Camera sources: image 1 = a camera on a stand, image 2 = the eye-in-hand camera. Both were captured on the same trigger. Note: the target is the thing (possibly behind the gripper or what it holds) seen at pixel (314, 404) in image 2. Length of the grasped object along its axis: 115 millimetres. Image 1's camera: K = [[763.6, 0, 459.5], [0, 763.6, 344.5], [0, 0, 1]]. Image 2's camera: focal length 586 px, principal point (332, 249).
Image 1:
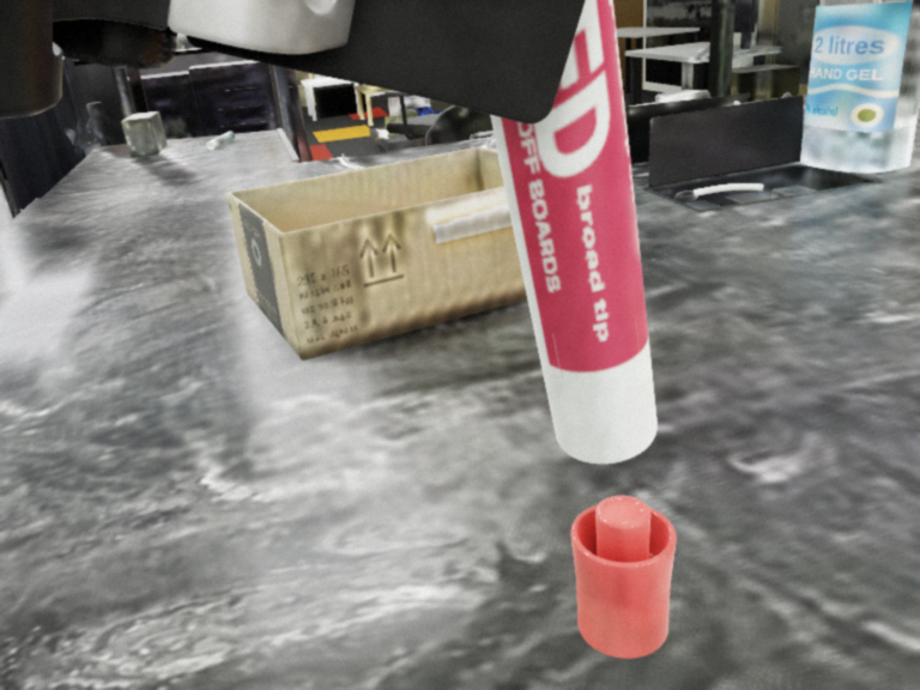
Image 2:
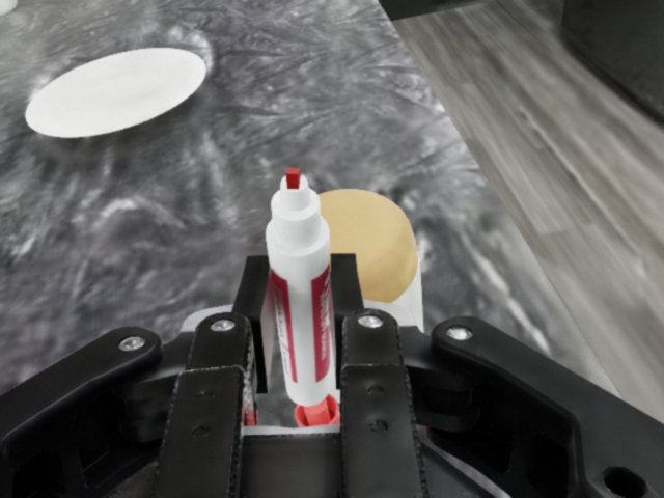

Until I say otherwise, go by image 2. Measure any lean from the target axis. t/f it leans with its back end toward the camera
true

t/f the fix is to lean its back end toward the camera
false

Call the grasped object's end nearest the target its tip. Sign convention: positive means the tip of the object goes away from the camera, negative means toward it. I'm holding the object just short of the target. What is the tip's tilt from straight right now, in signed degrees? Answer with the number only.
11

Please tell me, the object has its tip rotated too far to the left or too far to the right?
Too far to the left.

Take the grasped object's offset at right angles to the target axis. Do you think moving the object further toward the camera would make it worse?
Yes

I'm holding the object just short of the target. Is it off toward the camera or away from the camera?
It's off toward the camera.

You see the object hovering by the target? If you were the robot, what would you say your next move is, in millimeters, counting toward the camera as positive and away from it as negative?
-3.0 mm
